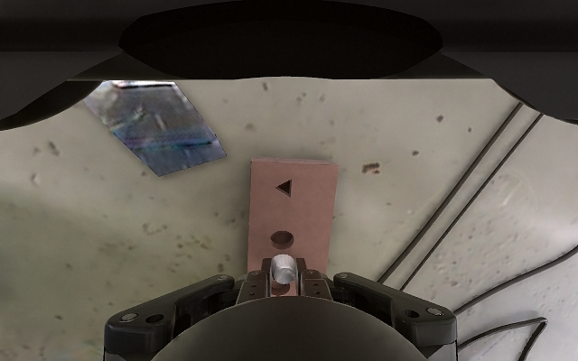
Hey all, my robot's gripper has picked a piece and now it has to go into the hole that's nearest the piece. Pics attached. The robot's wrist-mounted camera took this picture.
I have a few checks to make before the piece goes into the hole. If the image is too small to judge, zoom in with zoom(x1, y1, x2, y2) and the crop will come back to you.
zoom(230, 200, 330, 300)
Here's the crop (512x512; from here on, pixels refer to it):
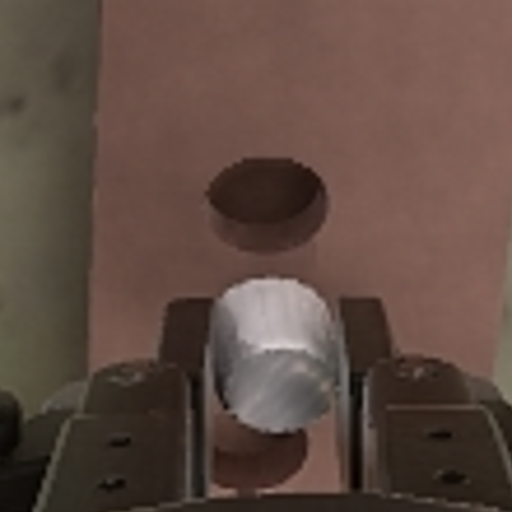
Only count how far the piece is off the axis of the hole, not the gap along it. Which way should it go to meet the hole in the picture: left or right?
Right
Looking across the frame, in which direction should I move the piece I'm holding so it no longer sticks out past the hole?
To the right.
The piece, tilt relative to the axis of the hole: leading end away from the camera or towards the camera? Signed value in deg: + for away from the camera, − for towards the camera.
2.4
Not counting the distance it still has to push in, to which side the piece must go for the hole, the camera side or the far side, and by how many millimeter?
To the camera side, 10.4 mm.
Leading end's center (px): x=268, y=326
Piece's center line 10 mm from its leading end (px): x=274, y=364
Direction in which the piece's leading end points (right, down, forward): [-0.11, -0.18, 0.98]
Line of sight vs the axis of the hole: 28.4°
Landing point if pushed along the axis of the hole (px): x=259, y=265
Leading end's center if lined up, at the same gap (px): x=276, y=261
